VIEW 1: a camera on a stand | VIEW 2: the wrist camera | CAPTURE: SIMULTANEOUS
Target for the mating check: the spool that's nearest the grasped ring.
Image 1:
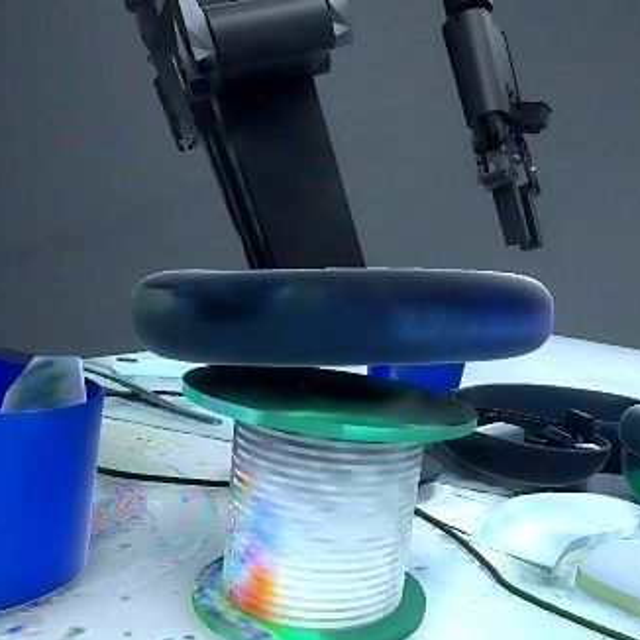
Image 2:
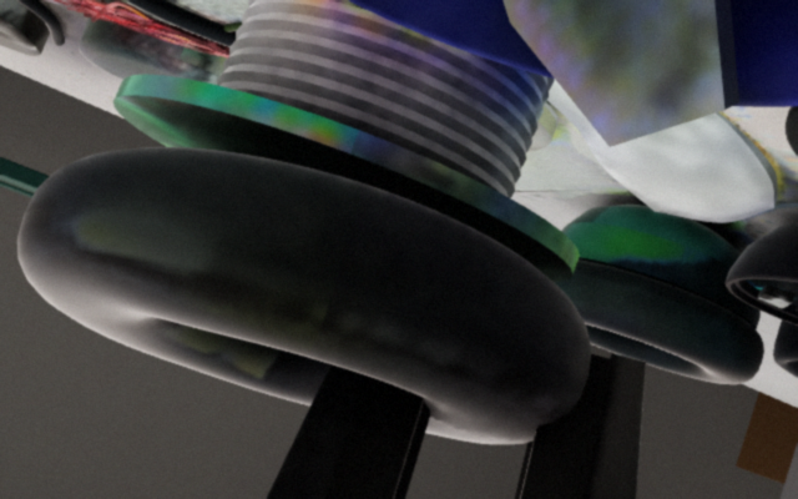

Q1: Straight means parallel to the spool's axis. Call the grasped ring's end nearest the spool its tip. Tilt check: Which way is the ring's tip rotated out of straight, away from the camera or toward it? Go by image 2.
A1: The tip is rotated 9° away from the camera.

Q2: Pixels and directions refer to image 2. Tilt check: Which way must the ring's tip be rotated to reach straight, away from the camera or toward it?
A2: The tip must be rotated 9° toward the camera.

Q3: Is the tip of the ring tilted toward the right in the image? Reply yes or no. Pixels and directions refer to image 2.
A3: no

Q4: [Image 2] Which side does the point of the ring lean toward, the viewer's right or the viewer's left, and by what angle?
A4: The viewer's left, 4°

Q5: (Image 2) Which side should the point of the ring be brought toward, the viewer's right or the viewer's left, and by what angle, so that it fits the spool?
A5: The viewer's right, 4°

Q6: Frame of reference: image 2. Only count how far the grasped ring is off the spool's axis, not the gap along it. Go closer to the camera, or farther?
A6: Closer.

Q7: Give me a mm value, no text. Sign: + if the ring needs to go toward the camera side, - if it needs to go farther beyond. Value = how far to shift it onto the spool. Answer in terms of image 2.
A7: 2.9
